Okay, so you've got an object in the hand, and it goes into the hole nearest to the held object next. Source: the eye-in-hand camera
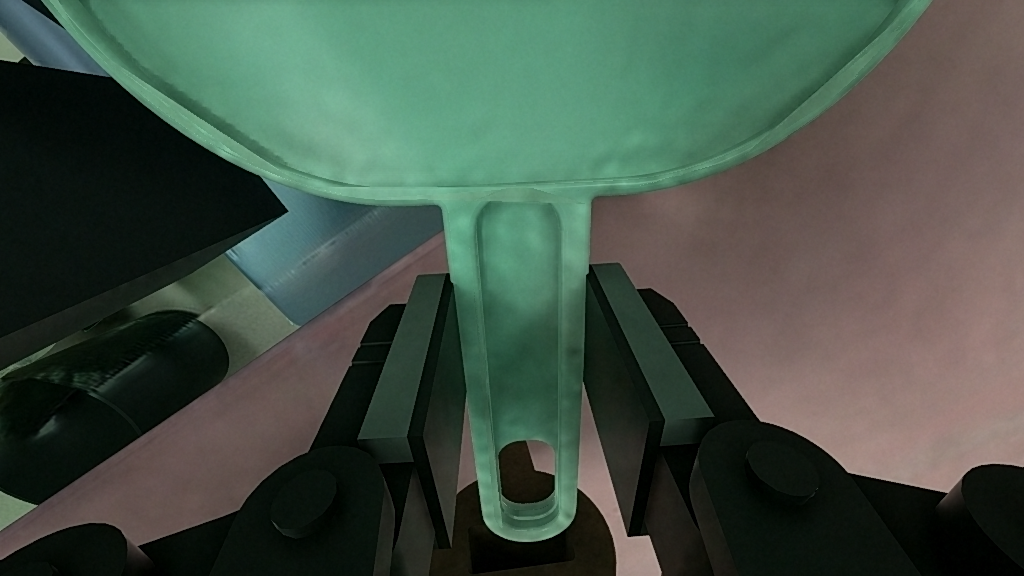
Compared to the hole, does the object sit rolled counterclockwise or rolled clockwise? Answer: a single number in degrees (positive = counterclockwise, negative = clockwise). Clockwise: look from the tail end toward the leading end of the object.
-4
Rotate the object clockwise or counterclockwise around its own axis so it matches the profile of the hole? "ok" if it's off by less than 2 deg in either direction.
Counterclockwise
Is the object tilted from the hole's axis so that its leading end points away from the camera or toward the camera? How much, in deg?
Away, 1 deg
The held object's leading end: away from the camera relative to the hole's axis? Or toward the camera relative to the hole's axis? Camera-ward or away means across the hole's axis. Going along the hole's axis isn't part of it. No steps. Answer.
Toward
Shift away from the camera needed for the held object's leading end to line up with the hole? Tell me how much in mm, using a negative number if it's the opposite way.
2.2
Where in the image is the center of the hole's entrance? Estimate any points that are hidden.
(519, 542)
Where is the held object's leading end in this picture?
(529, 528)
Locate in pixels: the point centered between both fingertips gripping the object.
(522, 332)
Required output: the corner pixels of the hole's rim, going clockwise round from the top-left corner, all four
(467, 526), (564, 514), (576, 560), (467, 575)
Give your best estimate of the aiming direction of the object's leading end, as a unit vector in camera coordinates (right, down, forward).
[0.05, 0.92, 0.39]
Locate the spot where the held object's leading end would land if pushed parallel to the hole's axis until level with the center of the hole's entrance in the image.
(530, 550)
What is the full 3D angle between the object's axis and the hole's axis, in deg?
1 deg
